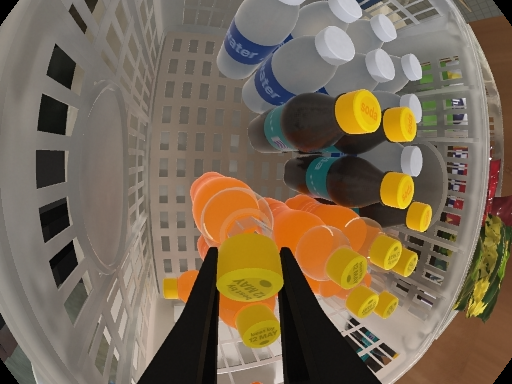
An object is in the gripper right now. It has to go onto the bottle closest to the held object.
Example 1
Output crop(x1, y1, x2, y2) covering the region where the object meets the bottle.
crop(180, 220, 310, 350)
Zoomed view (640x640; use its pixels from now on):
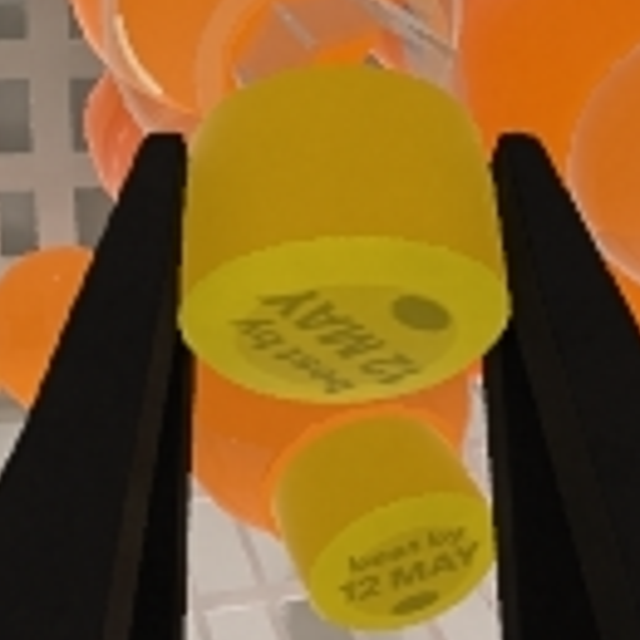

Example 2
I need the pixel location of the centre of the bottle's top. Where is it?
[372, 122]

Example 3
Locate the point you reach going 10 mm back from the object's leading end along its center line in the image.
[341, 252]

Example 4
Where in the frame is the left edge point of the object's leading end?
[187, 155]

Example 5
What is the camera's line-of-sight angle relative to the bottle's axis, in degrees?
30

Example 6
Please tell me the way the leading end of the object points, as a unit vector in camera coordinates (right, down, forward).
[-0.07, -0.58, 0.82]

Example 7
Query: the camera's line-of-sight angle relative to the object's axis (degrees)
52

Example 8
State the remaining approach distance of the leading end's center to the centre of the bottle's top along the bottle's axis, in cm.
0.84 cm

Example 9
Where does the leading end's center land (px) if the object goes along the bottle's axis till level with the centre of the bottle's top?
[311, 129]

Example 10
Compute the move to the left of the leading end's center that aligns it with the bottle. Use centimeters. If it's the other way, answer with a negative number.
-0.66

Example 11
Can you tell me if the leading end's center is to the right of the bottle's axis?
no

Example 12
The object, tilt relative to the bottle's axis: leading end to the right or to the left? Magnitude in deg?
14 degrees right

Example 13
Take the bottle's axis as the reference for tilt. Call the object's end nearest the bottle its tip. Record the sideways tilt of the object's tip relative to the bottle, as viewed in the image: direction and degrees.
Right, 14°

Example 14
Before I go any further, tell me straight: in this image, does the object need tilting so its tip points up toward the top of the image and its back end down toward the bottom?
No

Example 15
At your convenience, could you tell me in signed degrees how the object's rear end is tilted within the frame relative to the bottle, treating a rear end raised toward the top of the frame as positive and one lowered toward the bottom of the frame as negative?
-26°
